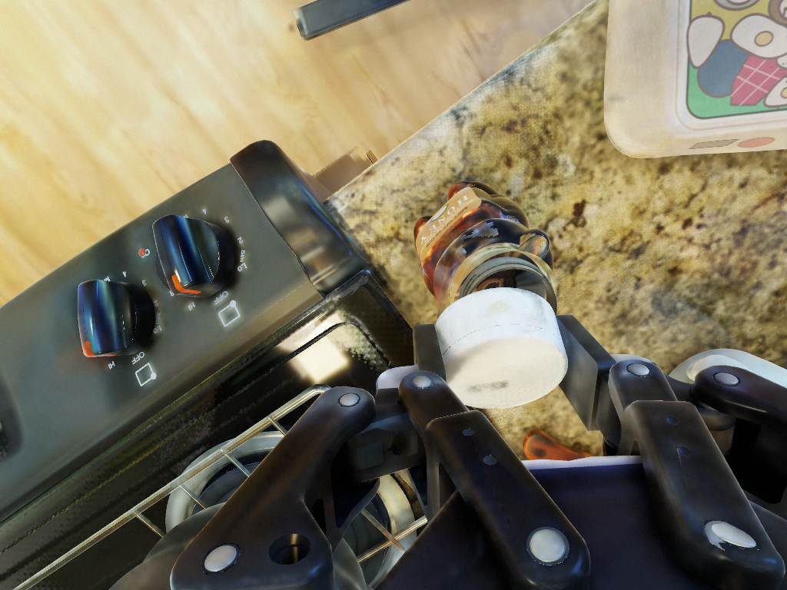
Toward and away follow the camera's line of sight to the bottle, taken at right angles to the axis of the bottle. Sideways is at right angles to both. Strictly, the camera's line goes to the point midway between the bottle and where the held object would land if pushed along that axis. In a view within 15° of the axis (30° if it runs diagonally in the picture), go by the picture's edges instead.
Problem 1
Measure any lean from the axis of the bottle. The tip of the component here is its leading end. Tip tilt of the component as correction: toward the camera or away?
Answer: As correction, the tip should be tilted 23.5° away from the camera.
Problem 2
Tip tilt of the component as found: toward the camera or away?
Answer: As found, the tip is tilted 23.5° toward the camera.
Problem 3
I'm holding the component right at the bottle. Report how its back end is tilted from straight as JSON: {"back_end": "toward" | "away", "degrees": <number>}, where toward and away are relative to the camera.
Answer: {"back_end": "away", "degrees": 23.5}
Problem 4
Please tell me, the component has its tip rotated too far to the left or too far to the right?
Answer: Too far to the right.
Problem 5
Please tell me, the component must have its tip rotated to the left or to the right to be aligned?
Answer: To the left.
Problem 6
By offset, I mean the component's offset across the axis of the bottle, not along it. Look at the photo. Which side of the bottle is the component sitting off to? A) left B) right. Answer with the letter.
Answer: A
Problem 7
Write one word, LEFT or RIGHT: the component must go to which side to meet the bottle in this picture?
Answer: RIGHT
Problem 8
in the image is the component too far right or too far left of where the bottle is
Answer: too far left
